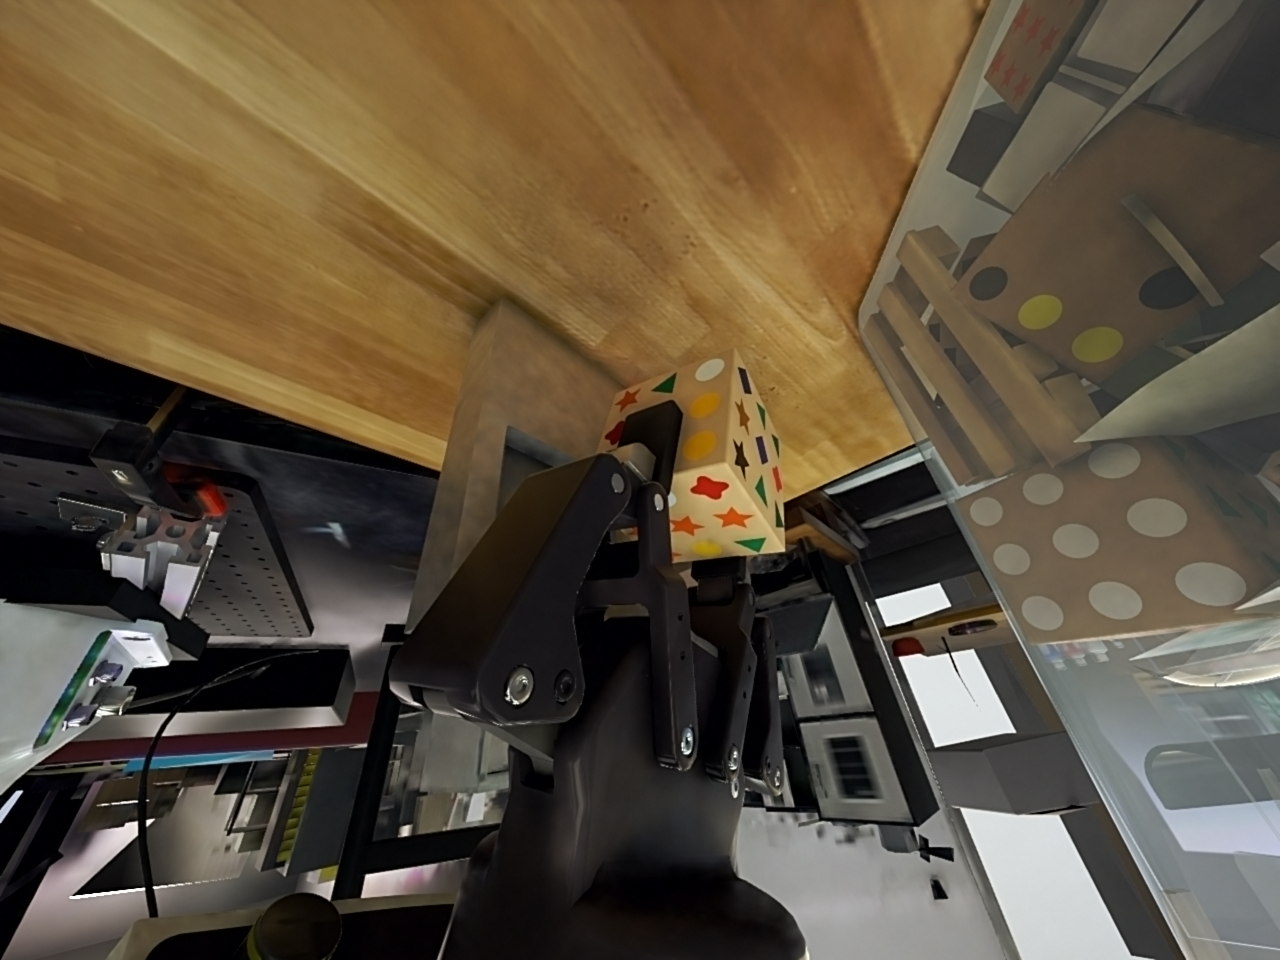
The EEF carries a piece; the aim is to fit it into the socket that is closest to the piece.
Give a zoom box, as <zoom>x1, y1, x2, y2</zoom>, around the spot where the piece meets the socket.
<zoom>450, 300, 860, 710</zoom>
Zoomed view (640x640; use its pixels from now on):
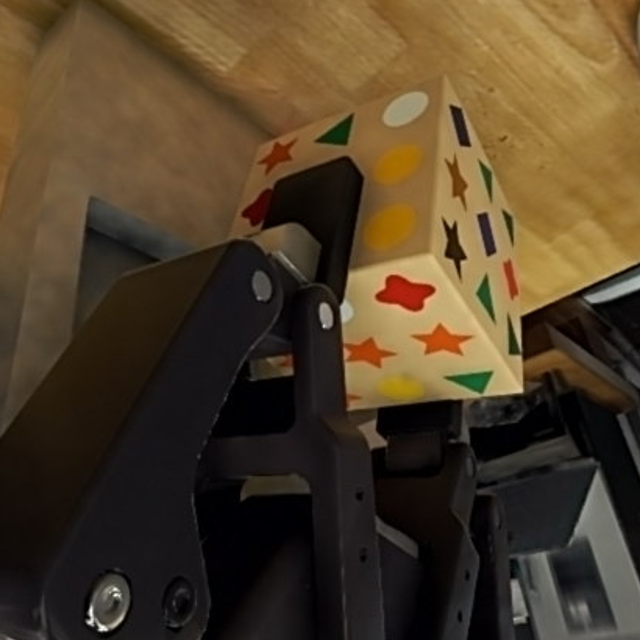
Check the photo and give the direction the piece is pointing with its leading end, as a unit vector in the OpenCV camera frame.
[-0.83, 0.19, 0.53]
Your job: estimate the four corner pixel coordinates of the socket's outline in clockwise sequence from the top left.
(89, 193), (253, 276), (264, 461), (60, 412)
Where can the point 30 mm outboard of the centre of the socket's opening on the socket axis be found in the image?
(256, 283)
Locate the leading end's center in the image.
(289, 281)
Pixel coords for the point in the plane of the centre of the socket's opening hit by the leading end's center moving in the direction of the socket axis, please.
(236, 311)
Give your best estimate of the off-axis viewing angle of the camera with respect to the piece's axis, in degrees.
58
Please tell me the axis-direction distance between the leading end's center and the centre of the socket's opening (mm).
22.4
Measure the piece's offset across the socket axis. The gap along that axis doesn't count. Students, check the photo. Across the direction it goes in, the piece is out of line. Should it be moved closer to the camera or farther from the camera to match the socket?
Closer
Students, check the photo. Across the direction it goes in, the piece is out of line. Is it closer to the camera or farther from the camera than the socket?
Farther
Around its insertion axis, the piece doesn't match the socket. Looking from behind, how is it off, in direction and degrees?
Clockwise by 12°
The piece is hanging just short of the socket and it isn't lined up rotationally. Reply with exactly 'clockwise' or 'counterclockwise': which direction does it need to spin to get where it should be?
counterclockwise
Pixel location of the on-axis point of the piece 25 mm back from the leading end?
(366, 262)
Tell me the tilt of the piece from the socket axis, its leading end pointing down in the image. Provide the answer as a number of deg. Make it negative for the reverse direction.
-14
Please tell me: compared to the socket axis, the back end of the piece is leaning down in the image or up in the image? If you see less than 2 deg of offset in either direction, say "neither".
Down
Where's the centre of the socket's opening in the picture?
(178, 329)
